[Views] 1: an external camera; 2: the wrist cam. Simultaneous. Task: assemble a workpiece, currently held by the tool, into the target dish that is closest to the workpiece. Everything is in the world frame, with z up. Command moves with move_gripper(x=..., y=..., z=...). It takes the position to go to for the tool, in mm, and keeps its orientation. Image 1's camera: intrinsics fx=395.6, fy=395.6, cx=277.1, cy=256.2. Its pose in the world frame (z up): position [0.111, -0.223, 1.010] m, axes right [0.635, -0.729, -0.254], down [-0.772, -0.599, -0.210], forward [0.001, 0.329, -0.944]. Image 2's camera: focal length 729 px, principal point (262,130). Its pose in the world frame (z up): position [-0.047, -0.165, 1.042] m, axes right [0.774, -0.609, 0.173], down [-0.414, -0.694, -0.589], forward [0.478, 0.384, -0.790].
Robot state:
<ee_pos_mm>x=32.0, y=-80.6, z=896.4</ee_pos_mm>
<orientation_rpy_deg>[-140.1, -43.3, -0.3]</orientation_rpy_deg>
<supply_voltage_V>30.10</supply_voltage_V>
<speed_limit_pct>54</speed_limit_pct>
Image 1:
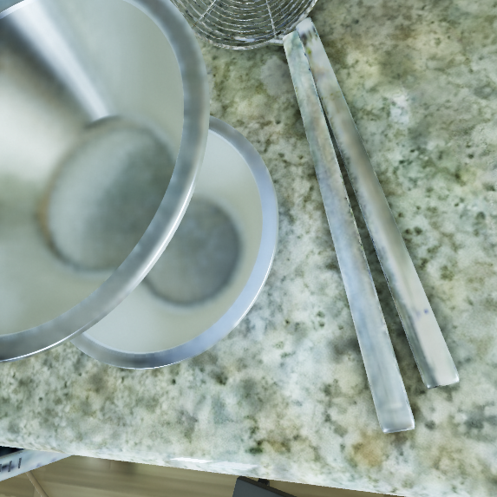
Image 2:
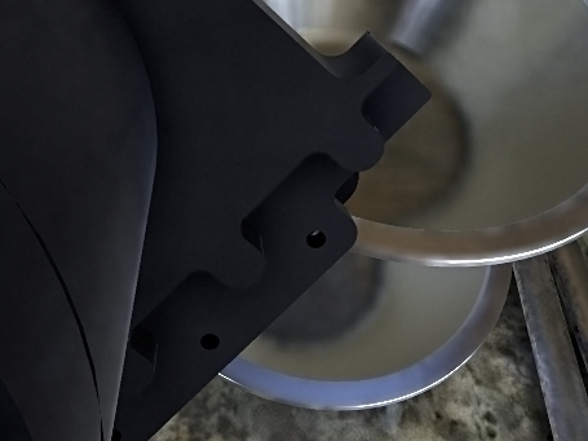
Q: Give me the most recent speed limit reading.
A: 54%
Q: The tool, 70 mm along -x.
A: move_gripper(x=-38.0, y=-80.6, z=896.4)
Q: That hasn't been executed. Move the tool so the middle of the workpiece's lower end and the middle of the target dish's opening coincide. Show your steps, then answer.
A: Now at x=32.0, y=-80.6, z=896.4
Move by x=-5.9, y=-2.7, z=-32.2
x: 32.0 - 5.9 = 26.1
y: -80.6 - 2.7 = -83.3
z: 896.4 - 32.2 = 864.2
So: move_gripper(x=26.1, y=-83.3, z=864.2)
